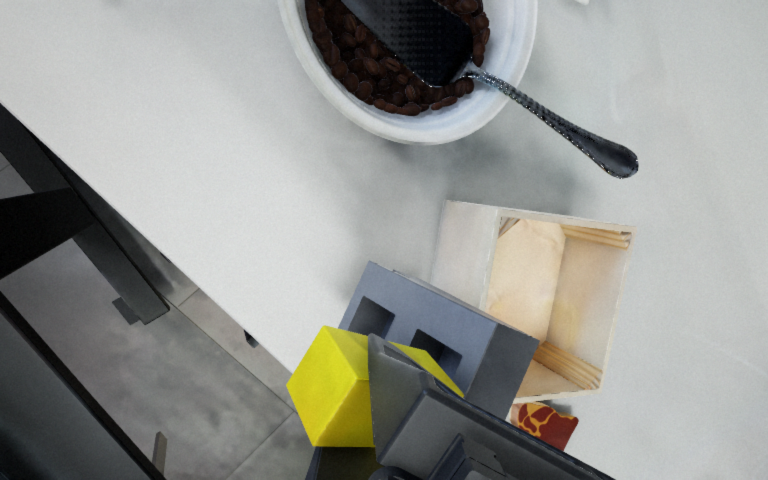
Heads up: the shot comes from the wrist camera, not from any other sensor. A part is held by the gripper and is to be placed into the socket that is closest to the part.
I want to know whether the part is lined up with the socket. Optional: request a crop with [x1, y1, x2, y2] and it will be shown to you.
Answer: [240, 230, 490, 480]
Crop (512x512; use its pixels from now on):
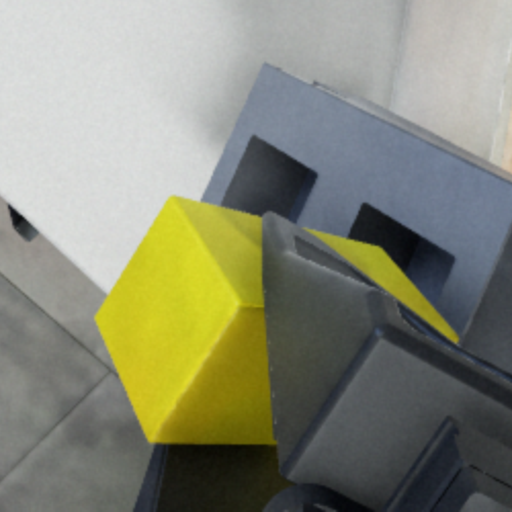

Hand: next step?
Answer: Roll the part 13° anticlockwise, as seen from its rear end. Move the part 11 mm toward the top of the picture and 6 mm further from the camera. Then guide it straight in.

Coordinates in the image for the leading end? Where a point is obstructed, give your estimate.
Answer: (382, 342)

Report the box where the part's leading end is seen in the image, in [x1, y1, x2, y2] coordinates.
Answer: [313, 245, 462, 448]

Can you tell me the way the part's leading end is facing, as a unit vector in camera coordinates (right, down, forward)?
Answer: [0.70, 0.32, 0.64]

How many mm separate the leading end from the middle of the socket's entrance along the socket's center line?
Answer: 4 mm

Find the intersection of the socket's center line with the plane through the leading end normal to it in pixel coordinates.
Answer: (368, 286)

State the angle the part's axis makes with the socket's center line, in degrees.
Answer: 2°
